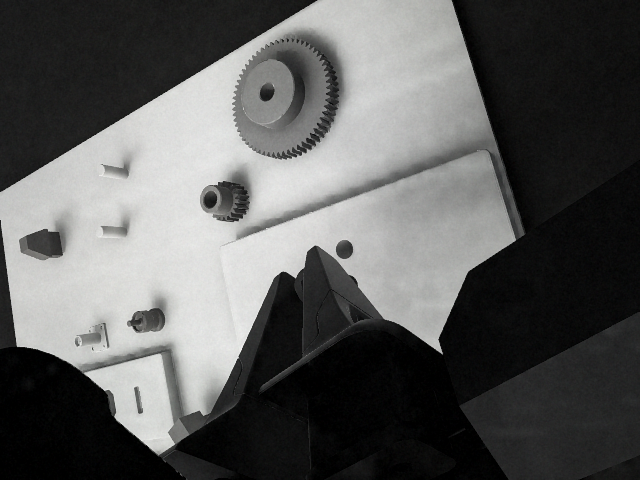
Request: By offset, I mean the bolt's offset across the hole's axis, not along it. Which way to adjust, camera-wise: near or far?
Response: Far.

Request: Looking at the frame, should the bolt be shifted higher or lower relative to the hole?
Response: Higher

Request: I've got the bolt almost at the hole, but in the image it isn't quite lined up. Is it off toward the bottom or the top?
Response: bottom
